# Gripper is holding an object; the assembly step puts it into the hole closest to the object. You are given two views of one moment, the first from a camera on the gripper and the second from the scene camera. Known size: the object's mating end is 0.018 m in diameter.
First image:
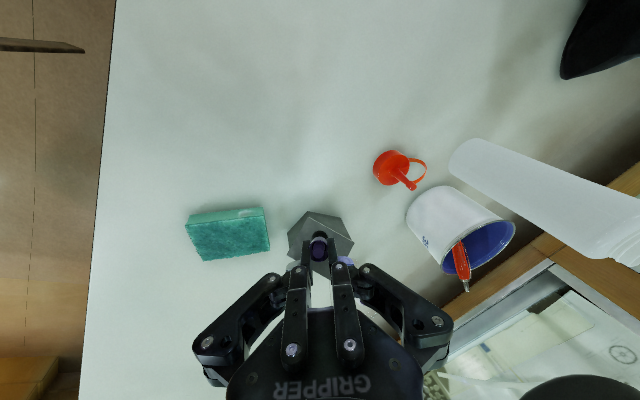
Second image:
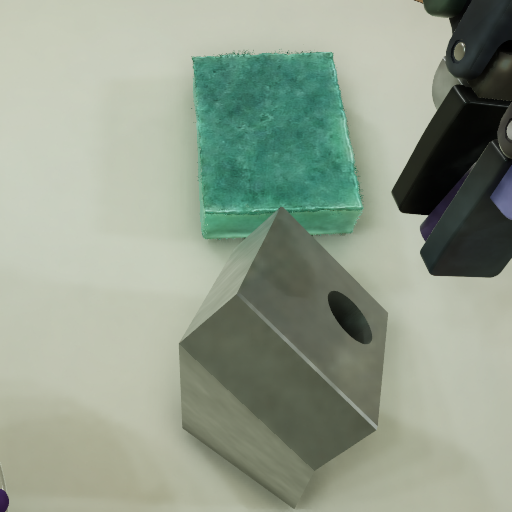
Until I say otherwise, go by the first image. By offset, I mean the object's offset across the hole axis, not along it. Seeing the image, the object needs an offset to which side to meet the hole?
The left

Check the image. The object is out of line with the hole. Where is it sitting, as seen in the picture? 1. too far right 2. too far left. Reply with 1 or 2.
1

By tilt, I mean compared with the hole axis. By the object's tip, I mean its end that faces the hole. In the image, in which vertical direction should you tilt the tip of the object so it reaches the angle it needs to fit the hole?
Down

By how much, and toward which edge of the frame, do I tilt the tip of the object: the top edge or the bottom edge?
7° toward the bottom edge

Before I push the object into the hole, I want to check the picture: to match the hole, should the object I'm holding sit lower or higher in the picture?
higher
